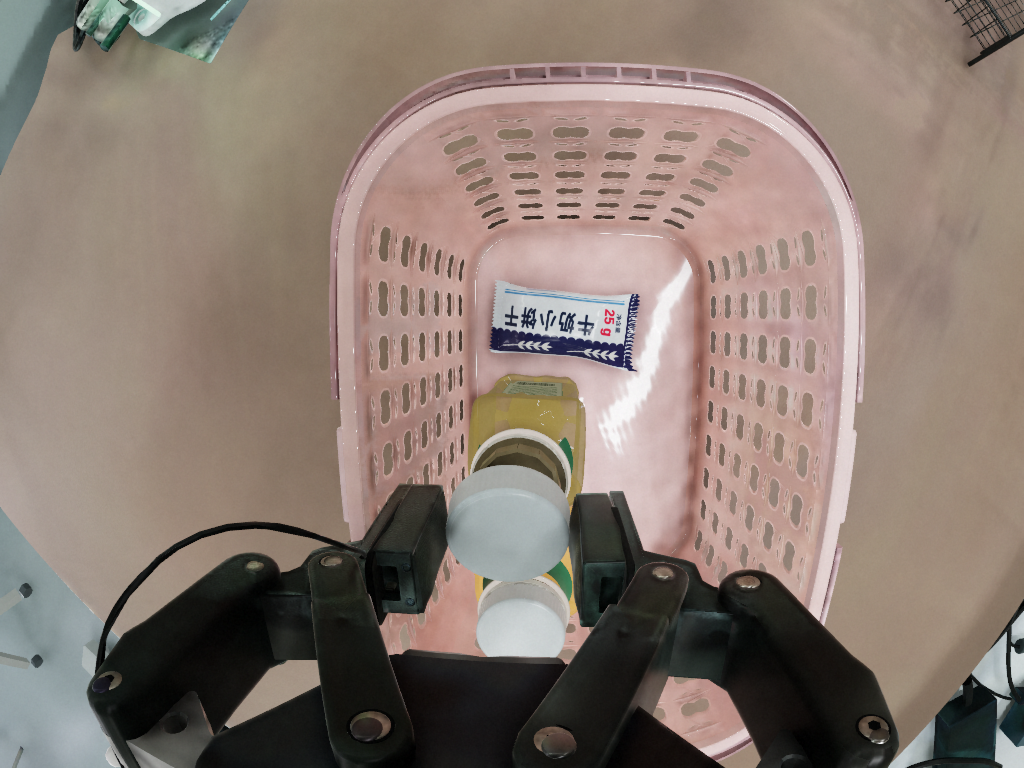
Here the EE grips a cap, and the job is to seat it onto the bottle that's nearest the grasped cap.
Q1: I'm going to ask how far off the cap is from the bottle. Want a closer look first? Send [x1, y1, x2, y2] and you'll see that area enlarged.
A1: [410, 390, 630, 610]
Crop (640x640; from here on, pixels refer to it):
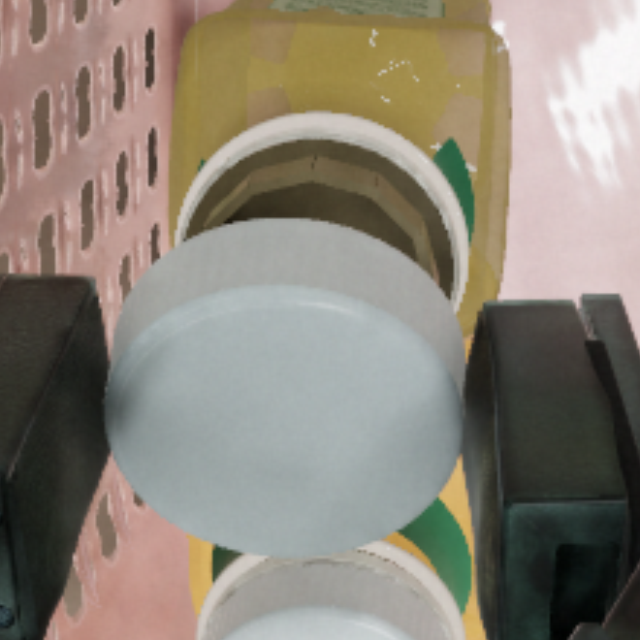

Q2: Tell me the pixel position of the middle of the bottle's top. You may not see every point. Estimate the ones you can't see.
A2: [311, 292]

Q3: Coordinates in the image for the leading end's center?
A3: [288, 362]

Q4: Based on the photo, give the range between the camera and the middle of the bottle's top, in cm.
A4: 20.5 cm

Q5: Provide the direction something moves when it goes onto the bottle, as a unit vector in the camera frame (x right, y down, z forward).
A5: [0.09, -0.12, 0.99]

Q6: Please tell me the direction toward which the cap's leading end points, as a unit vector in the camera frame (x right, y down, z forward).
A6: [0.05, -0.42, 0.91]

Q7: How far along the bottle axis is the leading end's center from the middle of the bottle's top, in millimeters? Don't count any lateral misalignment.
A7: 34.4 mm

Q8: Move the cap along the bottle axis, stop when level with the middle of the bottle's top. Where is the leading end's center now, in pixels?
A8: [314, 268]

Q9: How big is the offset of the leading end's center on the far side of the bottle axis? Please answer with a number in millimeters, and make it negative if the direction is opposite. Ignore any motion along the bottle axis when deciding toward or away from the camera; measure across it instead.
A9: -3.4

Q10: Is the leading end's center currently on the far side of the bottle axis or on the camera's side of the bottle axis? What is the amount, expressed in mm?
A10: camera's side, 3.4 mm

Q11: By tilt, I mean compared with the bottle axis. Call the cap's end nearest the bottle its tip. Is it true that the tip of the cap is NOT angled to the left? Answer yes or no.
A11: no

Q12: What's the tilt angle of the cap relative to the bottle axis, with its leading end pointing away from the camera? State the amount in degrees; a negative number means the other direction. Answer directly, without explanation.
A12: -17
